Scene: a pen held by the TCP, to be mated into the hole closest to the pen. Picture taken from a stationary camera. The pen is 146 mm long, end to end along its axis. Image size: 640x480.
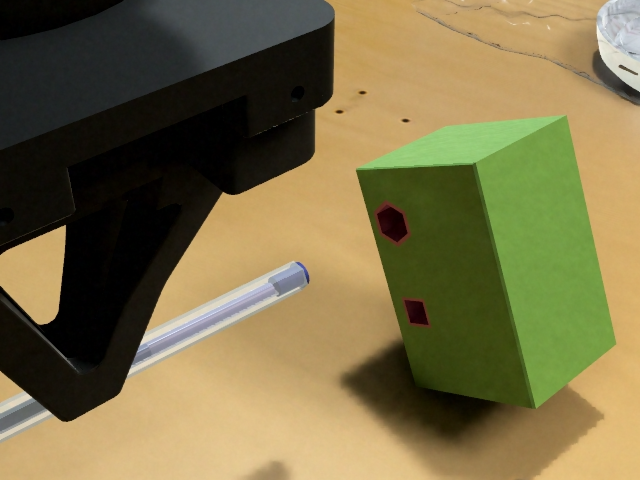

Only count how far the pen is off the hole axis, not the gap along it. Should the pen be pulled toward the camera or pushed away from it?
pushed
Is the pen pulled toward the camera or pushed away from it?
pulled
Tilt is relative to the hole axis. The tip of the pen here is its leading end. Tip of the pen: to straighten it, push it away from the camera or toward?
Away
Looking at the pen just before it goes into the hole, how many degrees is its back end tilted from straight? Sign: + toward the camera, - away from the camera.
-4°
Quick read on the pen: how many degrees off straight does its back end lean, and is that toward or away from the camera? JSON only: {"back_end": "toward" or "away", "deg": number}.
{"back_end": "away", "deg": 4}
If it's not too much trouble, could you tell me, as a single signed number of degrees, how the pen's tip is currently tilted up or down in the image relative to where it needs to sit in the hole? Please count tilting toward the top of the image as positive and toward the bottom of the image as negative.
-2°
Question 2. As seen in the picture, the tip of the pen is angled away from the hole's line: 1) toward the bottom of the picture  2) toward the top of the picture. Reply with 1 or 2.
1
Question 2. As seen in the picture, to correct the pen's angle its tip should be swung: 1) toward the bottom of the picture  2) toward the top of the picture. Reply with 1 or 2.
2
